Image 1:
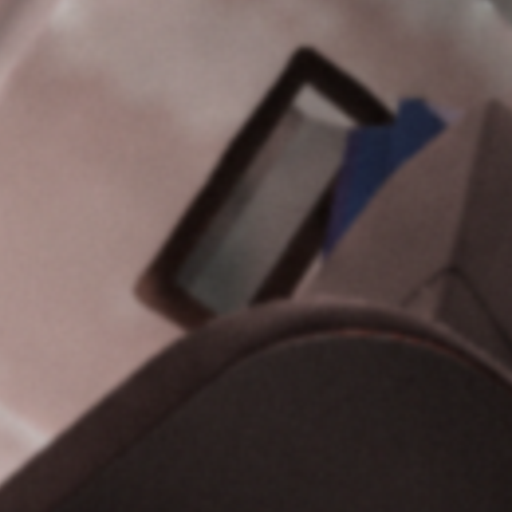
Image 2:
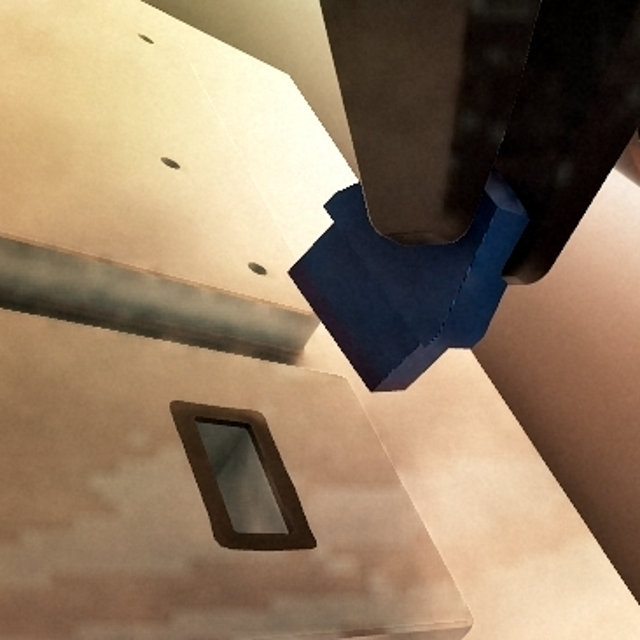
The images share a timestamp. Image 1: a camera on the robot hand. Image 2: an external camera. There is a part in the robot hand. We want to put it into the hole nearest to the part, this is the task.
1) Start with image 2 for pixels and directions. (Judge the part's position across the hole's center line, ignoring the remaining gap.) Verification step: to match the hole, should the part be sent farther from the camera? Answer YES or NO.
NO
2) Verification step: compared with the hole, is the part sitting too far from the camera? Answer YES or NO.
YES
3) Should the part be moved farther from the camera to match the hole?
No
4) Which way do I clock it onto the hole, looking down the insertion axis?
Clockwise
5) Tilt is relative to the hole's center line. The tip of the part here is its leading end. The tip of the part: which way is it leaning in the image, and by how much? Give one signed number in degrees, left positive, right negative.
9°
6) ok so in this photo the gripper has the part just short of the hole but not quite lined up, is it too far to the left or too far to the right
too far to the right
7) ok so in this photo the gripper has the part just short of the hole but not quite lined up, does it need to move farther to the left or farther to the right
farther to the left
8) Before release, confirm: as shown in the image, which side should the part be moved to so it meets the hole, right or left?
Left
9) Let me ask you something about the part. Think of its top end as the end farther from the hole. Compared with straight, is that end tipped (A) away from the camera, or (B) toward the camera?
B
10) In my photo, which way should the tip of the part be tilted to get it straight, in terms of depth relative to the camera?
Toward the camera
